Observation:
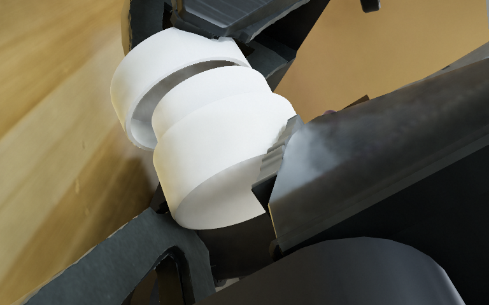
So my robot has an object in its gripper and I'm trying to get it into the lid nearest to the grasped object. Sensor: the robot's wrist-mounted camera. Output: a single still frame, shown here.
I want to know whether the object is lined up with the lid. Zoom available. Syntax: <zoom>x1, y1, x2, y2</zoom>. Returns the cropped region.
<zoom>50, 0, 290, 240</zoom>
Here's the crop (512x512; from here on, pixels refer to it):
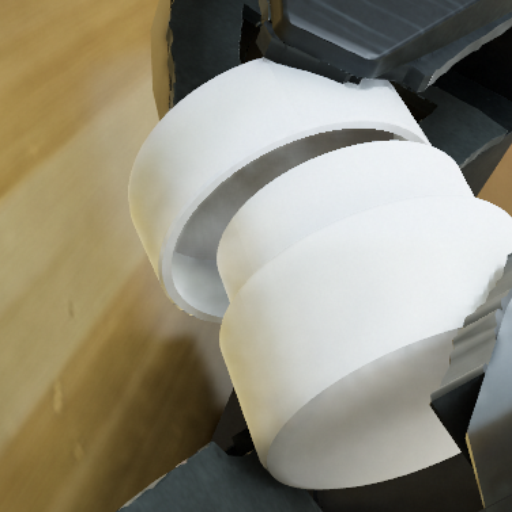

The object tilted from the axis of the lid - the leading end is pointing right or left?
right

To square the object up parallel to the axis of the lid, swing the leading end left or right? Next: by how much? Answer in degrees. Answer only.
left, 5°
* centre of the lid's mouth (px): (306, 231)
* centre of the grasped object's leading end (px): (343, 229)
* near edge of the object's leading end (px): (307, 160)
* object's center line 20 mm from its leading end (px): (410, 381)
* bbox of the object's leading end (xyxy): [216, 140, 463, 304]
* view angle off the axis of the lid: 57°
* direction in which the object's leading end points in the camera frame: [-0.37, -0.82, 0.43]
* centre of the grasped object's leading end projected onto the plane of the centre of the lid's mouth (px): (337, 217)
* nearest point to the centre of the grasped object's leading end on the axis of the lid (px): (312, 243)
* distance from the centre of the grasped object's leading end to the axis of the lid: 3.8 mm
